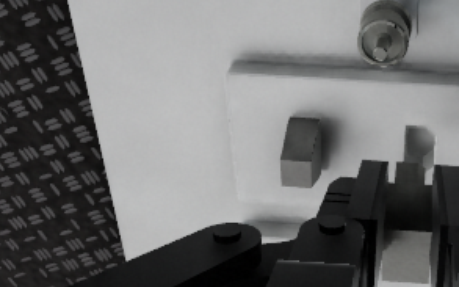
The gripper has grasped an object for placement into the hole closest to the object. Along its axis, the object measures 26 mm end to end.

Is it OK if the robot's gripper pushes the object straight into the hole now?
No. Tilt the object's back end 10.5° toward the camera, pivoting on its leading end. Shift the object 2 mm right and 5 mm away from the camera. Then slide it straight in.
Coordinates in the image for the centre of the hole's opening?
(419, 150)
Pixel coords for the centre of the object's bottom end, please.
(410, 183)
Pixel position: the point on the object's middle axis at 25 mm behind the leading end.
(406, 255)
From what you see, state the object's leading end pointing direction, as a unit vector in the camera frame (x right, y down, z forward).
[0.07, -0.63, 0.78]
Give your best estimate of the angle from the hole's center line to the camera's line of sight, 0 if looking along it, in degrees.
32.7°
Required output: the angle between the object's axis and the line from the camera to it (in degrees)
46.3°
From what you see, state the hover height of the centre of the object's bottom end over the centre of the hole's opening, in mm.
25 mm
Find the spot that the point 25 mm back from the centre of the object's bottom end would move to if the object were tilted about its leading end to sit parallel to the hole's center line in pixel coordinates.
(406, 242)
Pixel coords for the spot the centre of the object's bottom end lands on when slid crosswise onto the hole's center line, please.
(417, 198)
